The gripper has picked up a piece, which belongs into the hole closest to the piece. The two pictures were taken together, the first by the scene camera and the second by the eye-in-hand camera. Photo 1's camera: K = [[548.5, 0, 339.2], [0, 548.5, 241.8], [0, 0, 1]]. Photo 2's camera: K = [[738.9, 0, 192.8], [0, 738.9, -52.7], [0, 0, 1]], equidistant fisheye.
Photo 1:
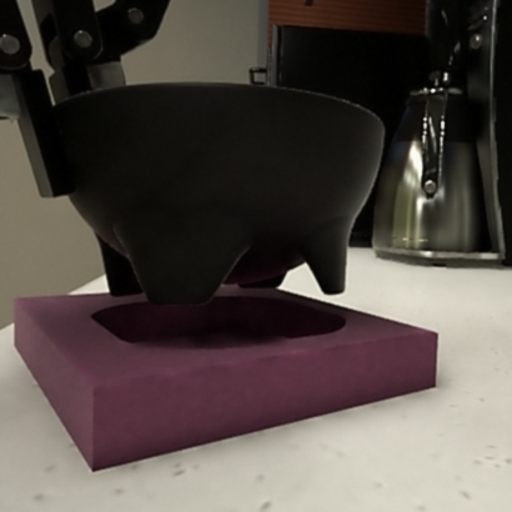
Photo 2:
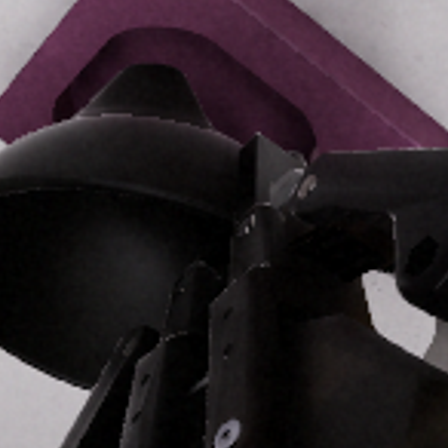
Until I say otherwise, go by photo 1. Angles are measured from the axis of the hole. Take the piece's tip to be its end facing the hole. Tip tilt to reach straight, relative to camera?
5.7° away from the camera.
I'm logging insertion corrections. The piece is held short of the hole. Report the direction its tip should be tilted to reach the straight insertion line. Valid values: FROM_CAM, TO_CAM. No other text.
FROM_CAM
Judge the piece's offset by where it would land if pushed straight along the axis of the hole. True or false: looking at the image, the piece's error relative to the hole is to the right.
True
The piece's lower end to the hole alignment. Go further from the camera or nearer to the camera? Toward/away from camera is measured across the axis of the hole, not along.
Nearer
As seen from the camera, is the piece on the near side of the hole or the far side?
far
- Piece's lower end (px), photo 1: [227, 294]
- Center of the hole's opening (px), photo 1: [221, 316]
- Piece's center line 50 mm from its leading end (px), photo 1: [225, 164]
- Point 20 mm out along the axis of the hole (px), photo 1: [222, 263]
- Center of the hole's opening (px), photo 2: [179, 142]
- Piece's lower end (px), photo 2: [172, 164]
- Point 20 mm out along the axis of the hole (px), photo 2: [163, 182]
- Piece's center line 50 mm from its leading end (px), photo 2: [139, 285]
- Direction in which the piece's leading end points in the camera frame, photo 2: [0.17, -0.50, 0.85]
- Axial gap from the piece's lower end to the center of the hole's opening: 7.8 mm
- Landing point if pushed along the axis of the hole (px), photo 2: [178, 149]
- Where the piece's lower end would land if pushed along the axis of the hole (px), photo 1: [226, 315]
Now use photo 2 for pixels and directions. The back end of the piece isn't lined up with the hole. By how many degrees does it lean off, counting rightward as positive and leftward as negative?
+5.6°
